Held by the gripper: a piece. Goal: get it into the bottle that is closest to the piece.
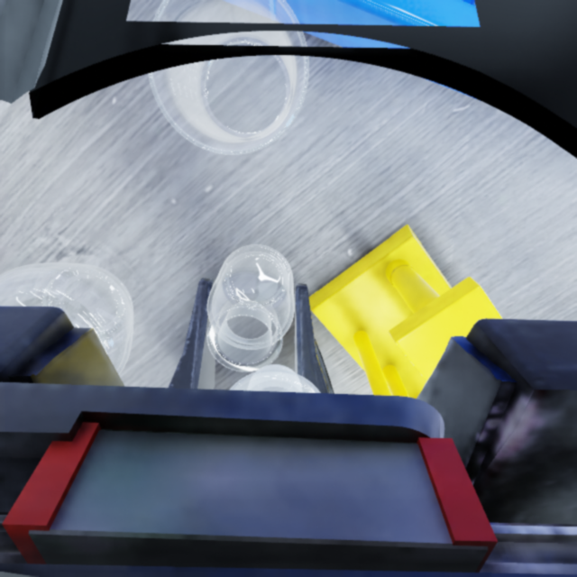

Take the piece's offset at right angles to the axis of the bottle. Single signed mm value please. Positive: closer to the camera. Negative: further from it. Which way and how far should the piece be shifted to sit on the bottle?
11.1

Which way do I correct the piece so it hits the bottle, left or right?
left

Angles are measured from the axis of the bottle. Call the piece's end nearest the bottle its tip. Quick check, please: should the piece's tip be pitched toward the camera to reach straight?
Yes
